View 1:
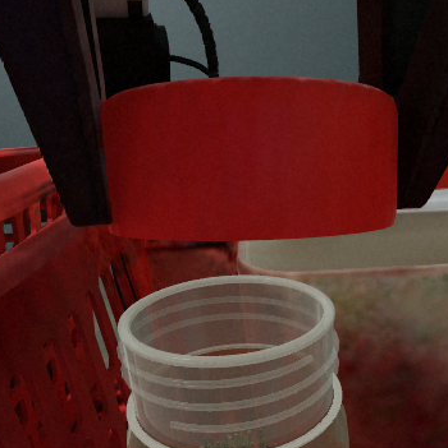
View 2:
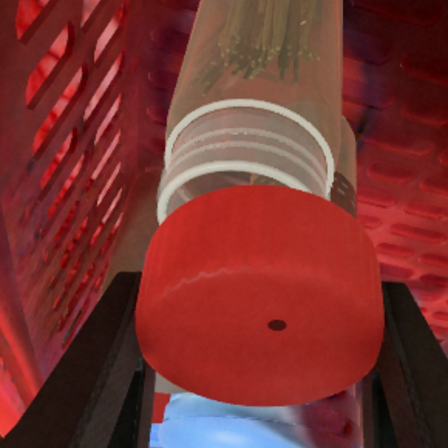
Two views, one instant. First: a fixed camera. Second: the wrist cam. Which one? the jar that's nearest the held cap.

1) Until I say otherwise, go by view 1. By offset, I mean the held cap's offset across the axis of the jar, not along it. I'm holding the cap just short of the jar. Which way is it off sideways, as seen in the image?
Right.

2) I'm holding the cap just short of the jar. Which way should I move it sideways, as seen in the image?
Left.

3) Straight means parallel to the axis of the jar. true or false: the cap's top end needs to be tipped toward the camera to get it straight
true

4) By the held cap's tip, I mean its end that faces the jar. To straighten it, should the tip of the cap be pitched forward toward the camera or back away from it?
The tip should be pitched back away from the camera.

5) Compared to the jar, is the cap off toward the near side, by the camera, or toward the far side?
Toward the far side, 2.7 mm.

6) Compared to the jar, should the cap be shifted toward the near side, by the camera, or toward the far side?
Toward the near side, 2.7 mm.

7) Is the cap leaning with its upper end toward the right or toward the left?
Its upper end is leaning toward the right.

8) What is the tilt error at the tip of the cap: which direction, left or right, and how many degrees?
Left, 1.9°

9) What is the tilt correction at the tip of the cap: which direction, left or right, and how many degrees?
Right, 1.9°
